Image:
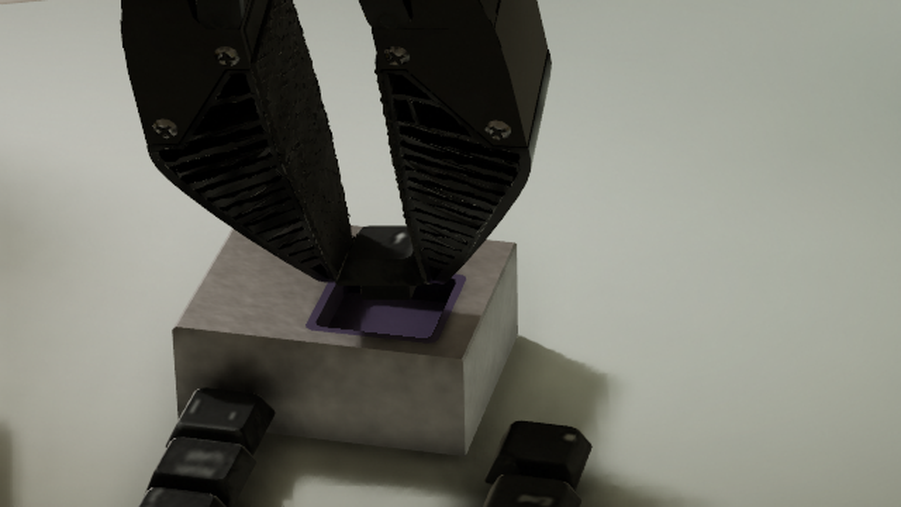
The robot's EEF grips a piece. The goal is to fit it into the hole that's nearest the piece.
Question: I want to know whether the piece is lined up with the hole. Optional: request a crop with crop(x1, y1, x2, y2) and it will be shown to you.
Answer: crop(300, 190, 550, 440)
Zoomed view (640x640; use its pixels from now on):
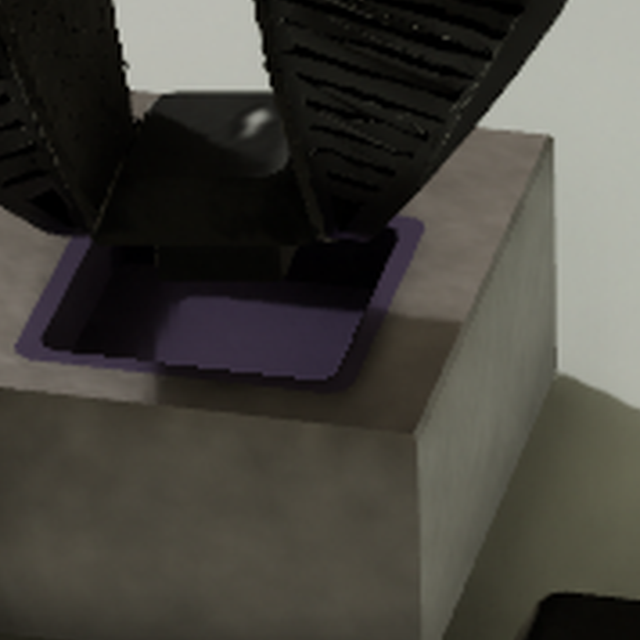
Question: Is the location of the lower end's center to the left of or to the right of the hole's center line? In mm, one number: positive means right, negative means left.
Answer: 1.0
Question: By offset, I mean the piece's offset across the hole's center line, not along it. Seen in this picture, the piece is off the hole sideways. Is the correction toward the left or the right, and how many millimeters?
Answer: Toward the left, 1.0 mm
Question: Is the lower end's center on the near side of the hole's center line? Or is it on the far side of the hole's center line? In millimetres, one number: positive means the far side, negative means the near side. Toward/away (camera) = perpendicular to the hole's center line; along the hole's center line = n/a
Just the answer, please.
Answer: -3.5
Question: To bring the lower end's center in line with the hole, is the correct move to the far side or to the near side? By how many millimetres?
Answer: 3.5 mm to the far side
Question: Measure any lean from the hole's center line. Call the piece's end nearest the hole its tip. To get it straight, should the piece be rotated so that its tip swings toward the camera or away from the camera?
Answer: Away from the camera
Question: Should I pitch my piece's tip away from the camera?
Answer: Yes.
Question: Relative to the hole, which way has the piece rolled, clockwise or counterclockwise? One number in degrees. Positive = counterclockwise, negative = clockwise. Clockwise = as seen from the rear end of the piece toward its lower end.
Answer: 2
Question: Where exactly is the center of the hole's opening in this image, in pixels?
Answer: [221, 287]
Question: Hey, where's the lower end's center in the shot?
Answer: [234, 249]
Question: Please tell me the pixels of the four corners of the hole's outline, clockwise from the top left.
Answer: [115, 195], [404, 227], [331, 382], [35, 348]
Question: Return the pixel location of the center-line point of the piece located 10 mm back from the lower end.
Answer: [218, 136]
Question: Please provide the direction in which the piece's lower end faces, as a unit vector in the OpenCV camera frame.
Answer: [0.11, 0.88, 0.47]
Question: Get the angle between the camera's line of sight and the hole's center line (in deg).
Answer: 59
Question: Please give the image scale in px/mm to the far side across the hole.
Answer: 6.6
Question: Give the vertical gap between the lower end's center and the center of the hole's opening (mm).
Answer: 5.5
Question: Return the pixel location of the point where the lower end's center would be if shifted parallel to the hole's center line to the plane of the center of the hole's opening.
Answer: [235, 310]
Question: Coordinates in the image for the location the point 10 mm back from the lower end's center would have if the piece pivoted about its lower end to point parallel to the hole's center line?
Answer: [230, 137]
